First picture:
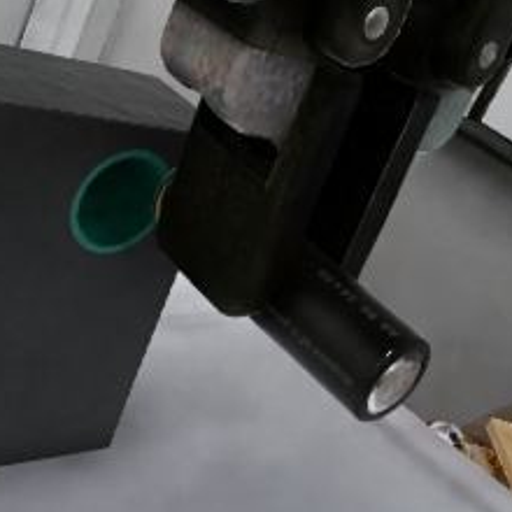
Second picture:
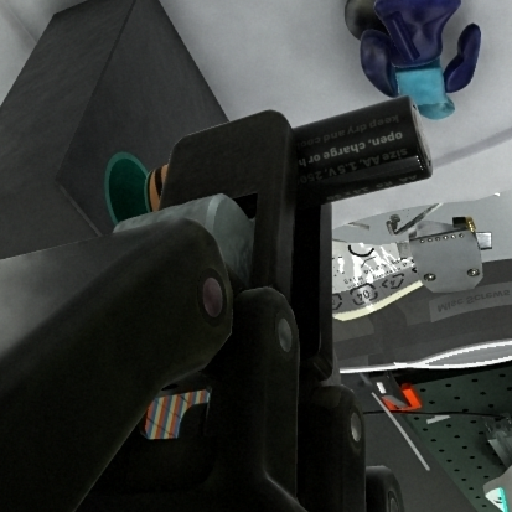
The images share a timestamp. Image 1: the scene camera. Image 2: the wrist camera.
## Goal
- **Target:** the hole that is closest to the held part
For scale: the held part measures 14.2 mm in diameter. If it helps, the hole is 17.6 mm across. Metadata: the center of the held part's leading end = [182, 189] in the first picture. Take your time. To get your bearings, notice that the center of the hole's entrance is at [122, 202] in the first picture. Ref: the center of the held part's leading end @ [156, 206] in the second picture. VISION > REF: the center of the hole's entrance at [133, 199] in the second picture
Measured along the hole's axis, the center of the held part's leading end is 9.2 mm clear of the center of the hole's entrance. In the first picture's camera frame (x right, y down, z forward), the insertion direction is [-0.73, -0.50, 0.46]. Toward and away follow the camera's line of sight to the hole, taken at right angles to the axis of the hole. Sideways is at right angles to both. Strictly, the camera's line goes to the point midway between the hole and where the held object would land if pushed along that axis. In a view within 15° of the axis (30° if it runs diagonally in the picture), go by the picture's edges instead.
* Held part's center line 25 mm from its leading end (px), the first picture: [275, 276]
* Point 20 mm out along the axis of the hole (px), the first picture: [186, 267]
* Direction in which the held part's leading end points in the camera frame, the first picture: [-0.72, -0.52, 0.46]
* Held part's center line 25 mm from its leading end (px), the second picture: [278, 174]
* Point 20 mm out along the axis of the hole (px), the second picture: [220, 176]
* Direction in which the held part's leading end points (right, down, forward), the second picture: [-0.90, 0.25, 0.37]
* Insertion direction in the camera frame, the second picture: [-0.89, 0.24, 0.38]
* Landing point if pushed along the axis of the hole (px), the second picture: [115, 217]
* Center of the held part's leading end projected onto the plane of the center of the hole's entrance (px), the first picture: [153, 163]

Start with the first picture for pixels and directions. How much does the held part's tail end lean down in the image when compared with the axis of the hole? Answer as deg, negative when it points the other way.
1
